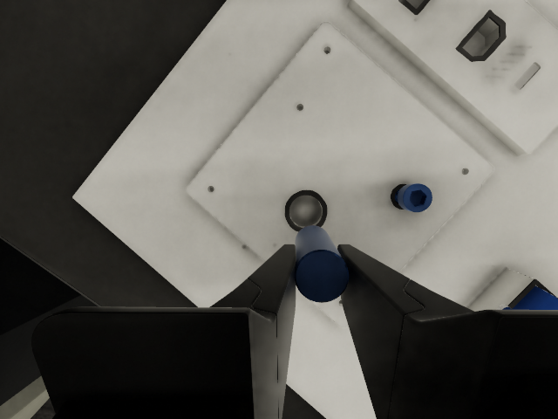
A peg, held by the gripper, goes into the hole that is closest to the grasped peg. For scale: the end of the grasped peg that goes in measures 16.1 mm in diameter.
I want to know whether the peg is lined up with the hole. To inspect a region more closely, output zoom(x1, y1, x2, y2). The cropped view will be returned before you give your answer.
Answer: zoom(250, 160, 390, 300)
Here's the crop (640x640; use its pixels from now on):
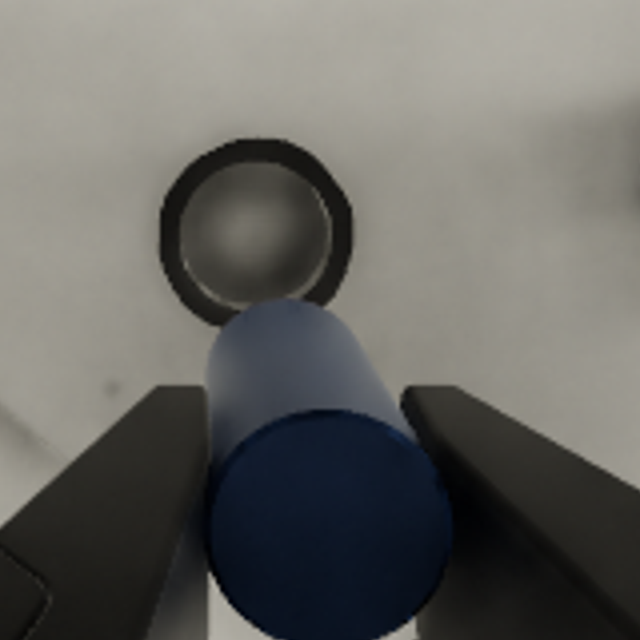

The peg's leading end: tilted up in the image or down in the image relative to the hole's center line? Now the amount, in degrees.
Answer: Up, 1°

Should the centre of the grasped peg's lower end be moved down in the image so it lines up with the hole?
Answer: No

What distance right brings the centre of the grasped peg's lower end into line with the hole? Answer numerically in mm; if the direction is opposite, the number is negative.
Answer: -2.5

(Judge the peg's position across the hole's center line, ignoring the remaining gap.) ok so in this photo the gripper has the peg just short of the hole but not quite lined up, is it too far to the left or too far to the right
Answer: too far to the right
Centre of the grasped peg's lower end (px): (285, 377)
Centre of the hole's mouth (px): (255, 237)
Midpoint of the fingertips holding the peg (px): (283, 447)
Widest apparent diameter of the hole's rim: 154 px
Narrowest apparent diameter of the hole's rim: 151 px
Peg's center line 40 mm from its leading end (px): (315, 486)
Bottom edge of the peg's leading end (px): (285, 455)
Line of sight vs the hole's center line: 5°
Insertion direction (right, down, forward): [0.06, -0.07, 1.00]
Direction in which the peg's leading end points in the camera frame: [0.06, -0.09, 0.99]

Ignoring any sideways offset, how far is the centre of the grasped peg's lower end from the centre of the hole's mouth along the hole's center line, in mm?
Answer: Hard to tell from nearly end-on: about 12 to 28 mm. A look from the side would help.
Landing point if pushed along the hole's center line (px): (277, 348)
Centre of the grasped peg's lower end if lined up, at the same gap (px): (261, 252)
